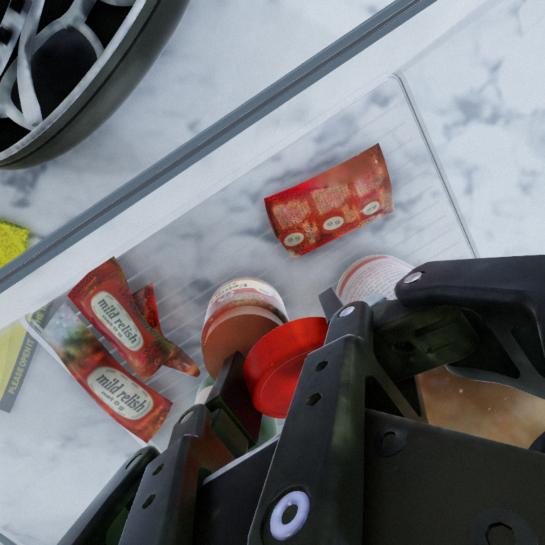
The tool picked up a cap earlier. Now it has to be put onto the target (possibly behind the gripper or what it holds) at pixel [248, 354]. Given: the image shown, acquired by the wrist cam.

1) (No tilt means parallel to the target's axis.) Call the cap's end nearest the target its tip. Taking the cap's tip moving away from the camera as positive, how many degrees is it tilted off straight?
-21°

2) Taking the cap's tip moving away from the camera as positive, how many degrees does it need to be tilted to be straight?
21°

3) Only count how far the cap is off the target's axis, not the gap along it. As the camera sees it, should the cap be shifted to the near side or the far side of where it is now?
the far side

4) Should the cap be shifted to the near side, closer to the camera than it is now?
No

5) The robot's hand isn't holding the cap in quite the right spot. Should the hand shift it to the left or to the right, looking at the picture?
It should shift it to the left.

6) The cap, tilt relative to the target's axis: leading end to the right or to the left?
left
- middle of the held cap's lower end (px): (296, 357)
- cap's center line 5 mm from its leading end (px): (301, 367)
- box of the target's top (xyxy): [203, 313, 291, 392]
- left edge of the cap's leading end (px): (243, 375)
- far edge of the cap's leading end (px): (297, 389)
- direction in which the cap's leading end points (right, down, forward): [-0.30, -0.56, 0.77]
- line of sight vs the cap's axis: 55 deg
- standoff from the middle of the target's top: 15.0 mm
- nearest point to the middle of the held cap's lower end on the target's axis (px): (248, 374)
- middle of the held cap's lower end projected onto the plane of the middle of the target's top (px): (291, 340)
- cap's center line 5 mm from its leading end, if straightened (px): (299, 364)
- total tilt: 23 deg
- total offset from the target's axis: 20.5 mm
